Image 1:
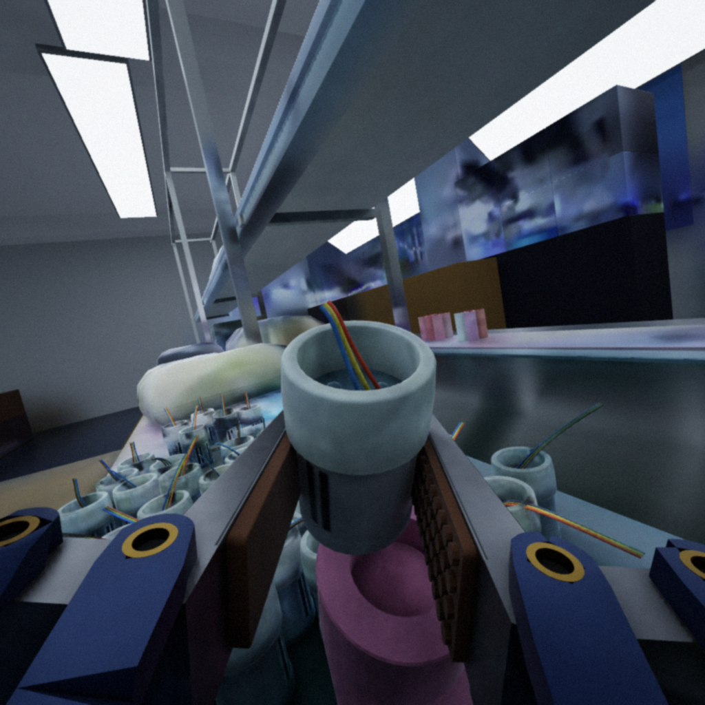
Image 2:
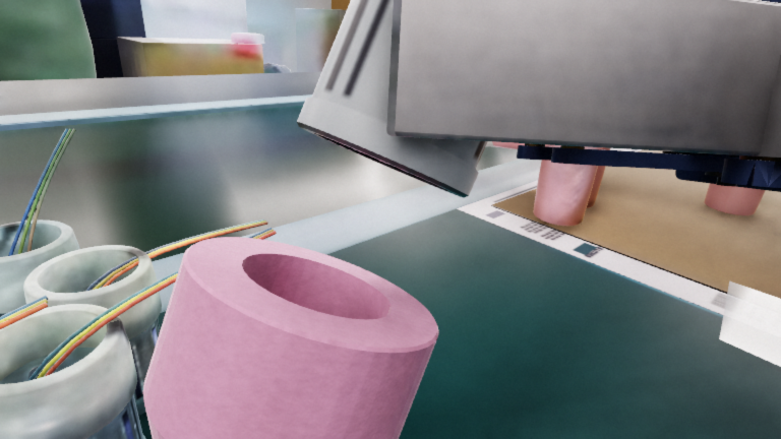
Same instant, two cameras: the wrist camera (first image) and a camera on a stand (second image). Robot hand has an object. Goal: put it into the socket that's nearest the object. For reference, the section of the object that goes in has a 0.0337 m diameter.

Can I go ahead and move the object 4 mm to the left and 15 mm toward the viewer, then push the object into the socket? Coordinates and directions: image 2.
No. That move goes the wrong way. Tilt the object's tail end 3° to the left, pivoting on its leading end. Move the object 4 mm to the left and 15 mm away from the viewer. Then push it straight in.
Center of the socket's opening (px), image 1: (398, 559)
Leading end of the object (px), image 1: (355, 499)
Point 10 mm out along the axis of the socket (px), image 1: (401, 541)
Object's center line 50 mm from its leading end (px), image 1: (358, 360)
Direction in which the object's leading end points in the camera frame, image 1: [-0.01, 0.86, 0.51]
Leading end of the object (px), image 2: (382, 162)
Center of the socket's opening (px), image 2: (319, 283)
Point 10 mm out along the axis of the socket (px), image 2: (334, 241)
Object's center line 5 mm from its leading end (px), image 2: (393, 137)
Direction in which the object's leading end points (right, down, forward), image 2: [-0.39, 0.92, 0.09]
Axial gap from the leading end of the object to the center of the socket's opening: 30 mm
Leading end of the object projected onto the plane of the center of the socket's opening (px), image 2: (329, 310)
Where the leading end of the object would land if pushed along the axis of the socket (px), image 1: (354, 559)

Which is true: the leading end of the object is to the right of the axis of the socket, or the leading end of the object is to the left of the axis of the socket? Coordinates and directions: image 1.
Left

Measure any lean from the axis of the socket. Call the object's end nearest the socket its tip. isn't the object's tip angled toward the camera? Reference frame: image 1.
no

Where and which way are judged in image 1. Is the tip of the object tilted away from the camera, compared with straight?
Yes
